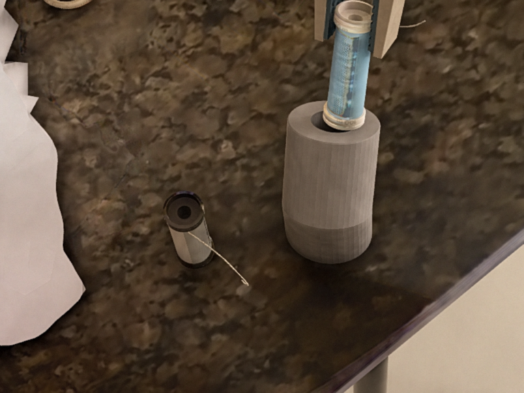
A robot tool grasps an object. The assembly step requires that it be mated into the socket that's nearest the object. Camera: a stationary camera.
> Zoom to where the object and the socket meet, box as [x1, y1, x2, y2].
[230, 0, 430, 200]
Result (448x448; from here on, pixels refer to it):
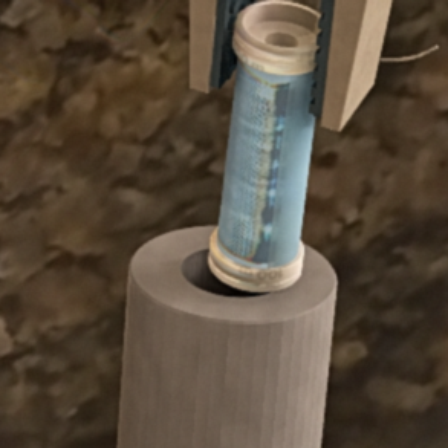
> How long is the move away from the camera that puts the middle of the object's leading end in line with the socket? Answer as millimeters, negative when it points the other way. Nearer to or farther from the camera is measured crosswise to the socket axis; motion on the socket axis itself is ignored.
-0.5
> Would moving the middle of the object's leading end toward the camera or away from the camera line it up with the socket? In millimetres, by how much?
0.5 mm toward
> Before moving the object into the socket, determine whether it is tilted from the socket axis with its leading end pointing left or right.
left
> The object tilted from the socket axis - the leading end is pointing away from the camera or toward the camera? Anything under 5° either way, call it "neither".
away
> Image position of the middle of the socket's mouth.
(233, 272)
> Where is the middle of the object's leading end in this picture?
(254, 266)
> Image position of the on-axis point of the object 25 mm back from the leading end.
(266, 170)
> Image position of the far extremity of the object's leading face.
(256, 239)
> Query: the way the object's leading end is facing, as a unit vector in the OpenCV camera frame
[-0.07, 0.79, 0.61]
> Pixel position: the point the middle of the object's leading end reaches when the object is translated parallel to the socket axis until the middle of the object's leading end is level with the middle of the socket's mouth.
(253, 272)
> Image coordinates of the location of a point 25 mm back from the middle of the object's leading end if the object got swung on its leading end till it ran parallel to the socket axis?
(263, 162)
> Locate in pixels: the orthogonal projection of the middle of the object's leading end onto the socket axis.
(233, 265)
